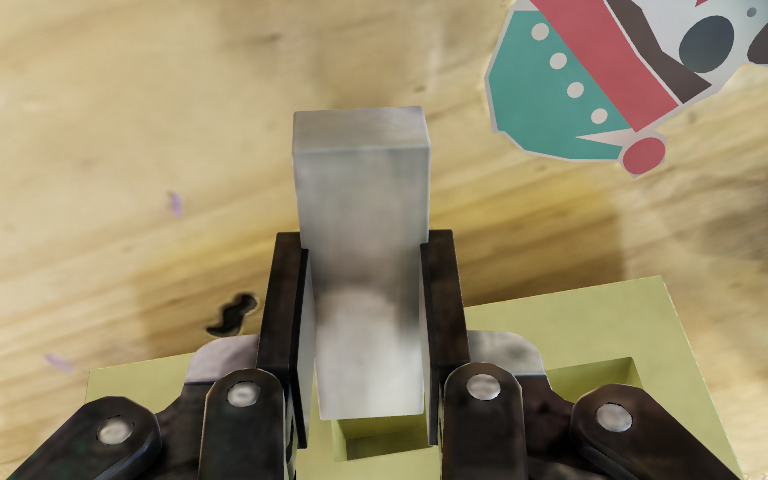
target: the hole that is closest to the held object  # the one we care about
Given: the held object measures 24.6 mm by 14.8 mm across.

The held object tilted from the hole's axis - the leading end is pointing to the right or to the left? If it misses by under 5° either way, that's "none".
left
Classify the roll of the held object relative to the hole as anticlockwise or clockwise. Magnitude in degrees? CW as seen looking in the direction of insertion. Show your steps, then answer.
Across its leading end, its midline runs from x=320, y=397 to x=420, y=390
Matched to the hole, that would run from x=320, y=398 to x=420, y=389
So it's rolled about 1° clockwise
Answer: clockwise, 1°
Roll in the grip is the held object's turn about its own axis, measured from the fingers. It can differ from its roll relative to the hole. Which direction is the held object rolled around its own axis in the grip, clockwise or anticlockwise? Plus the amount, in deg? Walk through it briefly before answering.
Across its leading end, its midline runs from x=320, y=397 to x=420, y=390
Square in the fingers, that would run from x=320, y=395 to x=420, y=392
So it's rolled about 3° anticlockwise
Answer: anticlockwise, 3°
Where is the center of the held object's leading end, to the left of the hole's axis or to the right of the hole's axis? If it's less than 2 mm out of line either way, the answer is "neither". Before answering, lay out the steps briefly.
Leading end at x=370, y=394, hole at x=380, y=425
Gap along the axis ≈ 18.7 mm
Pushed straight in, it lands at x=381, y=425
Its miss has a component of 0.5 px to the right
Scale that way ≈ 3.8 px/mm
Offset = 0.5 / 3.8 = 0.1 mm
Answer: neither
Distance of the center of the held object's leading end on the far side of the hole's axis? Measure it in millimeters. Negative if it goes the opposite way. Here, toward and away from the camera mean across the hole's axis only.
-0.1
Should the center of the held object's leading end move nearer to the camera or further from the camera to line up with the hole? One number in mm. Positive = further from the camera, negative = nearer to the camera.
0.1
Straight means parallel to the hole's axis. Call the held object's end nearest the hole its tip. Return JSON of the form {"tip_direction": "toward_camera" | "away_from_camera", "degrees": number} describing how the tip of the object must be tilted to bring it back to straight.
{"tip_direction": "away_from_camera", "degrees": 11}
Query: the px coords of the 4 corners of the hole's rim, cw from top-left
x=330, y=405, x=424, y=389, x=433, y=447, x=334, y=462
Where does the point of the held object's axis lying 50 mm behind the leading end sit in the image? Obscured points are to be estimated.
x=364, y=234
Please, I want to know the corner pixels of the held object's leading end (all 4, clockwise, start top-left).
x=320, y=373, x=417, y=368, x=423, y=415, x=320, y=421
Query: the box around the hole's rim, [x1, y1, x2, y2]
[330, 389, 433, 462]
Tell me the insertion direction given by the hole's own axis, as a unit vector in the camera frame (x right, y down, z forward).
[0.14, 0.61, 0.78]
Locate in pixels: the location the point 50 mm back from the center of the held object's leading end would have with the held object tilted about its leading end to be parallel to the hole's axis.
x=331, y=278
